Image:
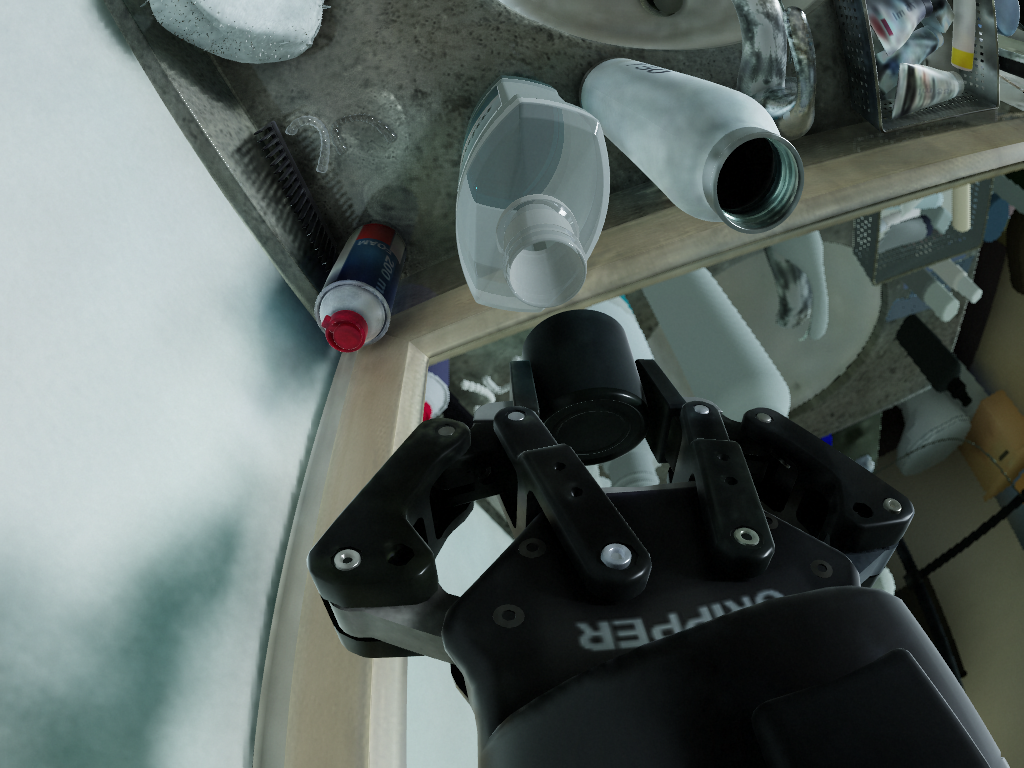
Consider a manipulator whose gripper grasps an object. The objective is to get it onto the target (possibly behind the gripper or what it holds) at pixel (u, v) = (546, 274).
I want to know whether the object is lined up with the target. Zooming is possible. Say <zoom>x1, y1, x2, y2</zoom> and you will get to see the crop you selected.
<zoom>420, 220, 690, 490</zoom>
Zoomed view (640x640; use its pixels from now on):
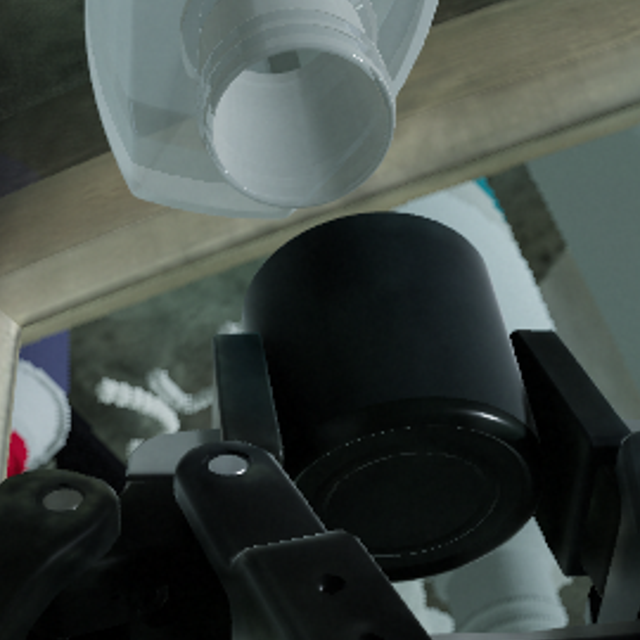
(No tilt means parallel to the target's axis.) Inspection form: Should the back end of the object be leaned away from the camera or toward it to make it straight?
The back end should be leaned 4.3° toward the camera.
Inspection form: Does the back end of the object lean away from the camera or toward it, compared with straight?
The back end leans 4.3° away from the camera.
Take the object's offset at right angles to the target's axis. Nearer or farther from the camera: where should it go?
nearer
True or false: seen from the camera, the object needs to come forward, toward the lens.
True
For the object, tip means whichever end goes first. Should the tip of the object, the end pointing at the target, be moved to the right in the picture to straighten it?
No
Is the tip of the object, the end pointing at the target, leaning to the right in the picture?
Yes
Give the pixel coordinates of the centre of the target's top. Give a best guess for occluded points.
[301, 130]
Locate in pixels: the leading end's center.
[367, 308]
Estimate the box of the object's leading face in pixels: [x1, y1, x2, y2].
[241, 209, 490, 392]
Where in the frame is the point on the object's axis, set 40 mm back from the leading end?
[406, 504]
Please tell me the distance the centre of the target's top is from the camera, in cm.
20.1 cm
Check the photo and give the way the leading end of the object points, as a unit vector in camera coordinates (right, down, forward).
[-0.05, -0.74, 0.68]
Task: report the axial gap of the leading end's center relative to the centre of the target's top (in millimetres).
33 mm
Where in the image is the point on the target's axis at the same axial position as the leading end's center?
[327, 234]
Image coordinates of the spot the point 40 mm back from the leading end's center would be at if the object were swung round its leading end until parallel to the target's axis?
[414, 489]
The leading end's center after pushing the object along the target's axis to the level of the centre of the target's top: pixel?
[338, 199]
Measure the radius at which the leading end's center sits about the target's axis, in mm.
17 mm
